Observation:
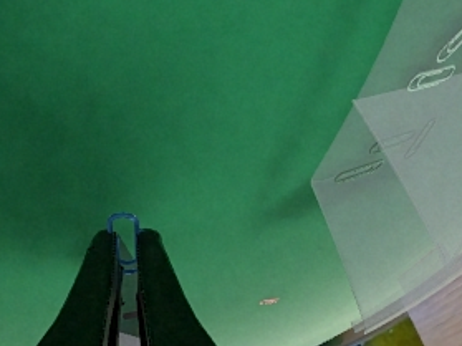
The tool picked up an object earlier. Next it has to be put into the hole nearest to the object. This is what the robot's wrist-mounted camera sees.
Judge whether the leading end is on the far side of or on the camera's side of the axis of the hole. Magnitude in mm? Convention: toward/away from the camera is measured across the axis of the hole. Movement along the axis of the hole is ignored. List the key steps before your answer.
Leading end at [128, 272], hole at [137, 314]
Gap along the axis ≈ 27.9 mm
Pushed straight in, it lands at [128, 300]
Its miss has a component of 13.1 px away from the camera
Scale that way ≈ 2.78 px/mm
Offset = 13.1 / 2.78 = 4.7 mm
=> 4.7 mm to the far side
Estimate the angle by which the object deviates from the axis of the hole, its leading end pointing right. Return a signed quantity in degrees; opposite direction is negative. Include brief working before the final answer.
Leading end at [128, 272]
20 mm back along its center line: [126, 233]
If it were straight, that would be at [128, 244]
The difference has a component of 2.5 px left
At about 4.32 px/mm, that's 2.5 / 4.32 = 0.6 mm
Its back end leans asin(0.6 / 20) = 2° that way, so its leading end points right
=> 2
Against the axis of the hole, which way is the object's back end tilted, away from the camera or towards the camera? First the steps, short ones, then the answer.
If it were straight, the object would be seen about 20° from end-on
It's seen about 28° from end-on
Its back end leans 28 - 20 = 8° away from the camera, so its leading end points towards the camera
=> away
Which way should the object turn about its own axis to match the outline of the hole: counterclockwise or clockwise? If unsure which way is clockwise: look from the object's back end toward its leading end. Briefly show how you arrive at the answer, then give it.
Across its leading end, its midline runs from [116, 273] to [139, 272]
Matched to the hole, that would run from [117, 275] to [139, 270]
So it's rolled about 12° clockwise
=> counterclockwise
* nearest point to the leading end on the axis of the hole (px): [139, 289]
